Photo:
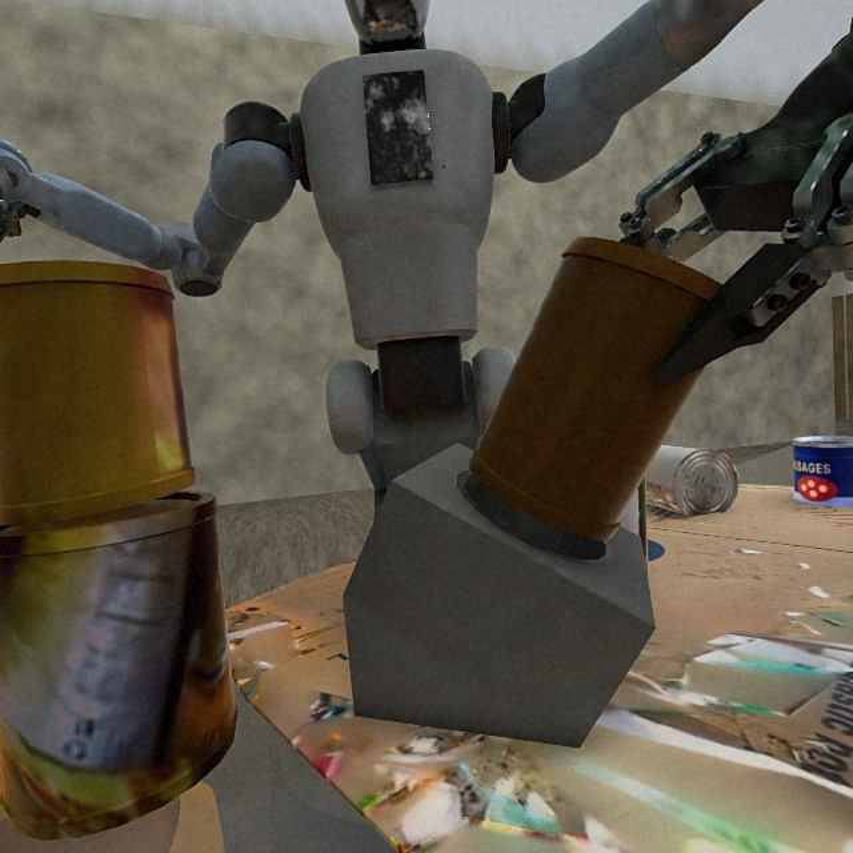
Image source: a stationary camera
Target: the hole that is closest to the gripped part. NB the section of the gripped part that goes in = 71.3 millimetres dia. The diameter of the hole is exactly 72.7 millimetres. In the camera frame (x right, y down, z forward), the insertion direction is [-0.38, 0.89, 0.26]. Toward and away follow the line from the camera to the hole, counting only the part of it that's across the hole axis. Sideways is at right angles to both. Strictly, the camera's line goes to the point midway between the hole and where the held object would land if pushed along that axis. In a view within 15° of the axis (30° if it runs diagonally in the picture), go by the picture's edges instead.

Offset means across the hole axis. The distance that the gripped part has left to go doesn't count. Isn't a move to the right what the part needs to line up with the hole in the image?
Yes

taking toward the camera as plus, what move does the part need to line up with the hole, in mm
-9 mm

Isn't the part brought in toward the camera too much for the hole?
Yes

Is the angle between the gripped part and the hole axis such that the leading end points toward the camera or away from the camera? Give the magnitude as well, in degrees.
toward, 1°

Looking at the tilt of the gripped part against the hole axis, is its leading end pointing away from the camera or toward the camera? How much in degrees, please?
toward, 1°
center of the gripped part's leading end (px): (538, 496)
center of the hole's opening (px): (534, 512)
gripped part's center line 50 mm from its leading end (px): (588, 397)
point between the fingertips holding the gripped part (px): (592, 364)
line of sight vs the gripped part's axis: 74°
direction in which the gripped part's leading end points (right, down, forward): [-0.38, 0.89, 0.24]
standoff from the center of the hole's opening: 11 mm
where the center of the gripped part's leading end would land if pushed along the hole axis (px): (528, 516)
